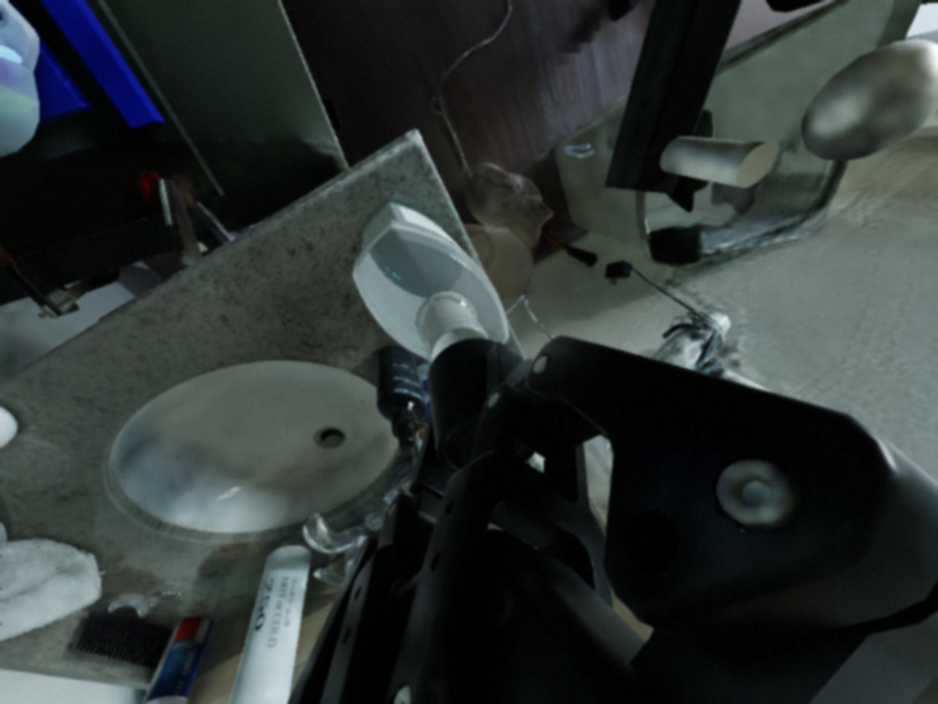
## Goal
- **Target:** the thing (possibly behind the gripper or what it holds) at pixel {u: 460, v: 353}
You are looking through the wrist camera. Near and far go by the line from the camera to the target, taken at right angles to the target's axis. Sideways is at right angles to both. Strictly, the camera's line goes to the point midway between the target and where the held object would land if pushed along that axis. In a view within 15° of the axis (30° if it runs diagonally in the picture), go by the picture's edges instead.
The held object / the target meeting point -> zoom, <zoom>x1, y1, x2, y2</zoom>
<zoom>360, 240, 560, 440</zoom>
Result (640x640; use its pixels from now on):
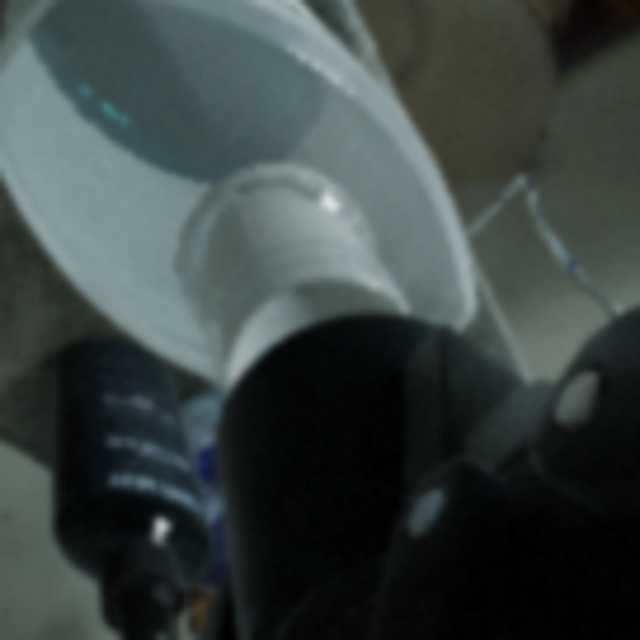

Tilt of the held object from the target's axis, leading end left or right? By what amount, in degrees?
Right, 6°

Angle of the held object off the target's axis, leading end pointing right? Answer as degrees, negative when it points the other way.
6

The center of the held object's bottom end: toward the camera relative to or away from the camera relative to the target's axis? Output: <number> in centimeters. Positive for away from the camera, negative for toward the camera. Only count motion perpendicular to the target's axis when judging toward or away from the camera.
-0.72

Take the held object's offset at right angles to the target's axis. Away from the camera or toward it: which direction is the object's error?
Toward the camera.

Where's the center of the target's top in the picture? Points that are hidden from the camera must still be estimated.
(321, 363)

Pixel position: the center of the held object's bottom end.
(357, 431)

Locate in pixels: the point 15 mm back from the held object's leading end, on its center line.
(377, 502)

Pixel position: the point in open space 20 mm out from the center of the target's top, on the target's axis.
(351, 426)

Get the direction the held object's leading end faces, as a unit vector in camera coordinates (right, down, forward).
[-0.17, -0.57, 0.80]

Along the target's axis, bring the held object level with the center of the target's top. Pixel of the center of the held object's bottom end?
(309, 330)
